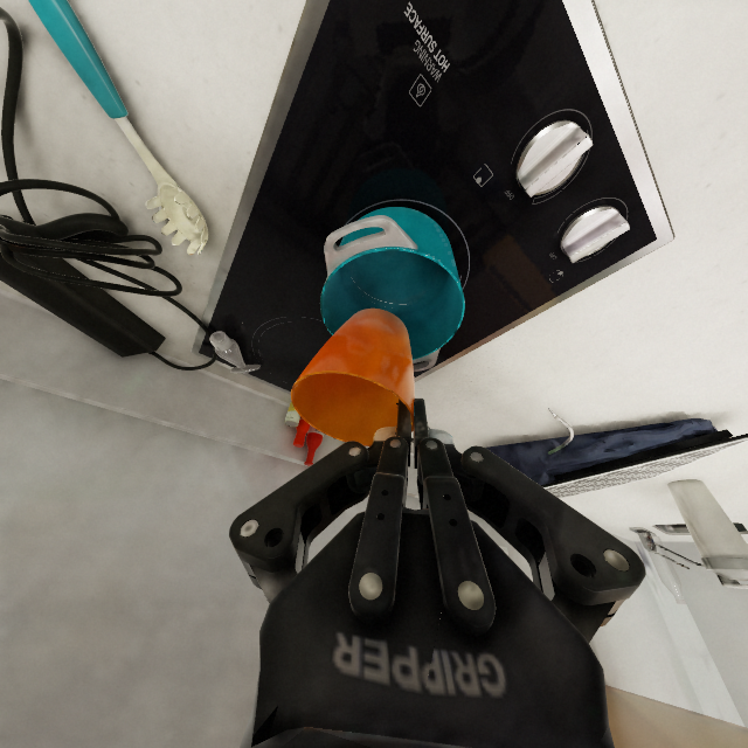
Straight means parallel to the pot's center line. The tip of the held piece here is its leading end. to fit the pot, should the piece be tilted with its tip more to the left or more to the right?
left
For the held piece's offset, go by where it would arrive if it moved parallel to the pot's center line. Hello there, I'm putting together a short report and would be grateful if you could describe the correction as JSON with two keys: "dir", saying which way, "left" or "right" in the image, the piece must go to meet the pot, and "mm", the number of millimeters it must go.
{"dir": "right", "mm": 9.4}
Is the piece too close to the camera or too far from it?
Too far
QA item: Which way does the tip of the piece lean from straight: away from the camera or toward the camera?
The tip leans 5° away from the camera.
